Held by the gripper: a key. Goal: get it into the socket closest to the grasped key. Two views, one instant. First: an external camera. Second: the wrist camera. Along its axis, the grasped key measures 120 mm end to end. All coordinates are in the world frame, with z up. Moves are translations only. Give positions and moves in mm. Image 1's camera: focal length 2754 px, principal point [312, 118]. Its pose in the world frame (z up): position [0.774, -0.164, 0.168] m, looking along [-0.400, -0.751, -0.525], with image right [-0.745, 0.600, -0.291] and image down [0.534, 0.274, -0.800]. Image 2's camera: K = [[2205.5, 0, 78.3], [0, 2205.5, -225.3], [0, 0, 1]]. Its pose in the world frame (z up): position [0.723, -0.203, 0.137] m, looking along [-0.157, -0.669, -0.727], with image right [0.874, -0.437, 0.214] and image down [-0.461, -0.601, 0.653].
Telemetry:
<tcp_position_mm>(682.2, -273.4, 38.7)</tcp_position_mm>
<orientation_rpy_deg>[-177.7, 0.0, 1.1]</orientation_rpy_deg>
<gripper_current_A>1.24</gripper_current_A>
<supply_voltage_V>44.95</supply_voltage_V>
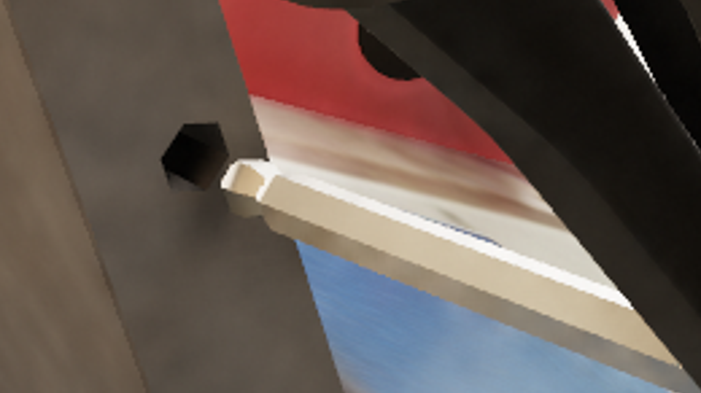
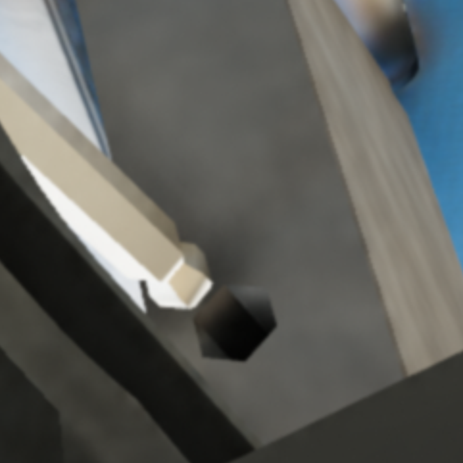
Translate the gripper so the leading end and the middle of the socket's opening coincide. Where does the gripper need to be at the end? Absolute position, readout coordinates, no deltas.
(684.5, -274.7, 42.6)
